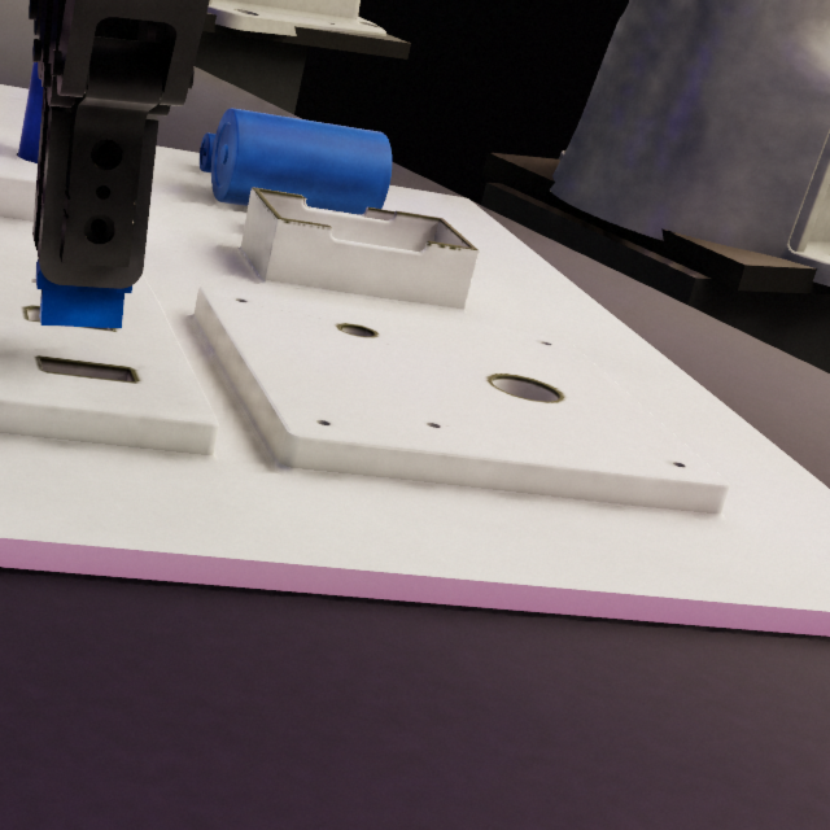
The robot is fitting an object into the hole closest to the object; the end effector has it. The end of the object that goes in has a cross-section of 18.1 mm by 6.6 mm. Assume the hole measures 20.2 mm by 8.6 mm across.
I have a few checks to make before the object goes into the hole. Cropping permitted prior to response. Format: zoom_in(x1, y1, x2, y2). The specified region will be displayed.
zoom_in(0, 240, 200, 440)
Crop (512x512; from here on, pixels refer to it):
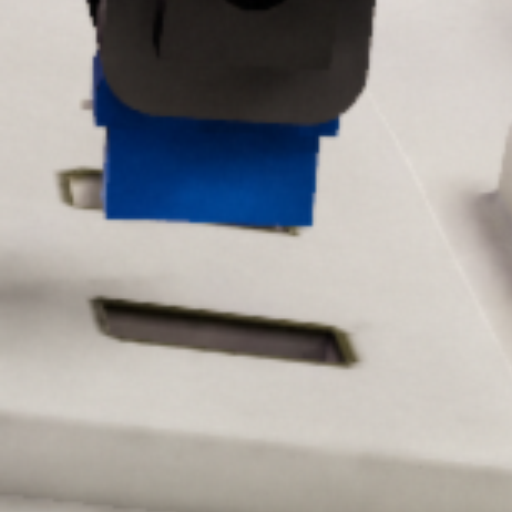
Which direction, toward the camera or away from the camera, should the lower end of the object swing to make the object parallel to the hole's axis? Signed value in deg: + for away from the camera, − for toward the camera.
-1.3
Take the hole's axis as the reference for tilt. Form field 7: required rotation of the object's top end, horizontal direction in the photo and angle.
Right, 5.4°
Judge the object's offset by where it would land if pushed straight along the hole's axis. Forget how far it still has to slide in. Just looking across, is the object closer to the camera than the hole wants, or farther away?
farther away
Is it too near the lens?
No
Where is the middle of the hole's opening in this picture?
(224, 332)
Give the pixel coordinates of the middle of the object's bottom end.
(206, 211)
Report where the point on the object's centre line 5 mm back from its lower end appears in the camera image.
(210, 156)
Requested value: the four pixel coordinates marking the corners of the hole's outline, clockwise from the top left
(101, 301), (332, 329), (346, 362), (112, 334)
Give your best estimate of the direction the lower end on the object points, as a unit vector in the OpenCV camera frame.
[-0.14, 0.93, 0.34]
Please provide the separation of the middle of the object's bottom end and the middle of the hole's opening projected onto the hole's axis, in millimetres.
9.7 mm
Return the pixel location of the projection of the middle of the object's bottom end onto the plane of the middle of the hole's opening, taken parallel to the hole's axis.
(187, 316)
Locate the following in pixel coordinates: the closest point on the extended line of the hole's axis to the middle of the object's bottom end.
(243, 227)
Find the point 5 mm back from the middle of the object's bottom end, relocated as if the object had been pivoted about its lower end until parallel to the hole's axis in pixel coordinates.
(216, 157)
